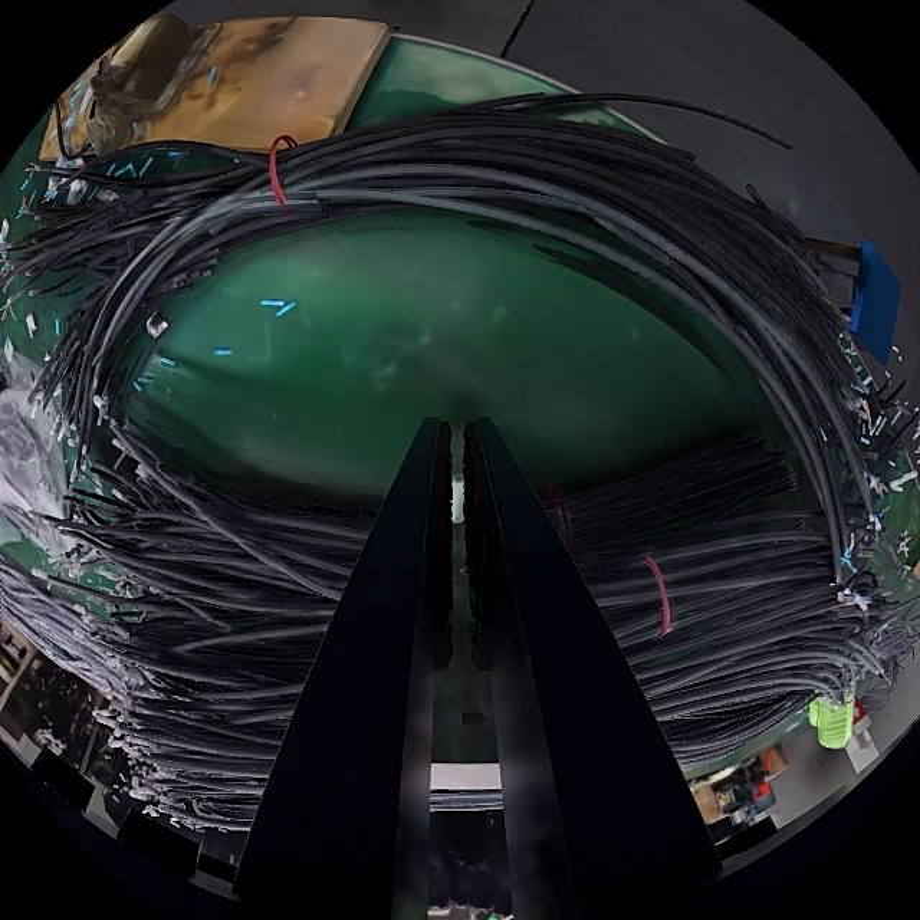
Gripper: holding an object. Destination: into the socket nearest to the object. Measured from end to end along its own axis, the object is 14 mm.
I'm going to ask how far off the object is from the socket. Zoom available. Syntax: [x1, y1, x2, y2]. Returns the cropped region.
[360, 460, 530, 630]
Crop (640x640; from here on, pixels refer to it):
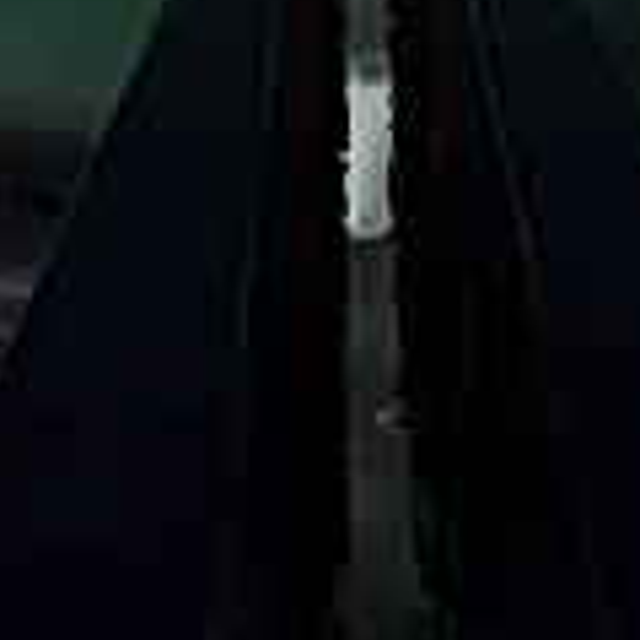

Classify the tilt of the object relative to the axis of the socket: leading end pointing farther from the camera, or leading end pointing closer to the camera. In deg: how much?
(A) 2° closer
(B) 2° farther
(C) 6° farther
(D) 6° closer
D

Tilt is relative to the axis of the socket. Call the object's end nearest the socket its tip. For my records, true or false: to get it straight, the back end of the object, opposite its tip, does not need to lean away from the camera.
True

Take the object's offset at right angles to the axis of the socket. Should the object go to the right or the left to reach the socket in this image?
The right
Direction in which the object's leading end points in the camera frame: [-0.02, 0.93, 0.36]
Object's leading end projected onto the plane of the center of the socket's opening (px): (362, 337)
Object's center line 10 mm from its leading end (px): (365, 113)
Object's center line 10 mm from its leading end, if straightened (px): (364, 121)
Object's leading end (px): (363, 243)

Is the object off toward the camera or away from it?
away
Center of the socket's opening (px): (413, 423)
